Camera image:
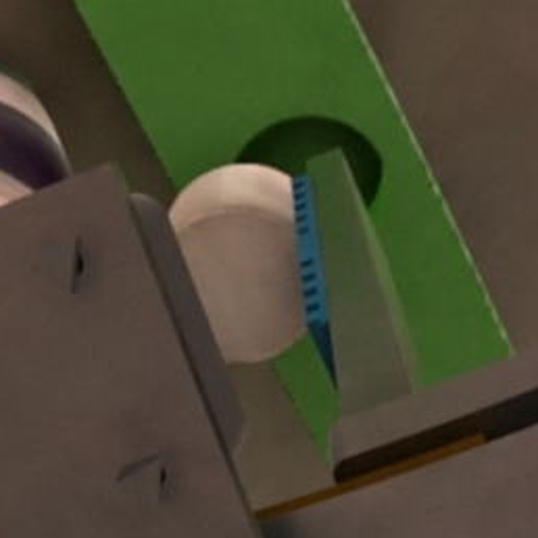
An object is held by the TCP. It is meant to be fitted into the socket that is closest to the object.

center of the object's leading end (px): (243, 238)
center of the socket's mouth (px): (307, 191)
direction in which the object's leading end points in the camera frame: [0.12, -0.20, 0.97]
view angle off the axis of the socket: 18°
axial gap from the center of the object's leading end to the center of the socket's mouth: 23.2 mm
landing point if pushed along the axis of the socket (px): (249, 195)

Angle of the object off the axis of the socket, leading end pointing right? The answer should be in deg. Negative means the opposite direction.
1

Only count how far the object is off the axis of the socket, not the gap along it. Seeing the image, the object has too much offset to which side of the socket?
The left

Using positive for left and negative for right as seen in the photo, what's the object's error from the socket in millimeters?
+11.1 mm

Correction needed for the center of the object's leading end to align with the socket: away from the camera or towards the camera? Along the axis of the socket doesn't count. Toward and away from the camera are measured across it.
towards

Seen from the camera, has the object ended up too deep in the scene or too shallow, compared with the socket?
Too deep

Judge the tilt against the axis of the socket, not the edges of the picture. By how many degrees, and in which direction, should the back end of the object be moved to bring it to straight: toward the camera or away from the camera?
2°, away from the camera

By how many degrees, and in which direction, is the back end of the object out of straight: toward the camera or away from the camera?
2°, toward the camera
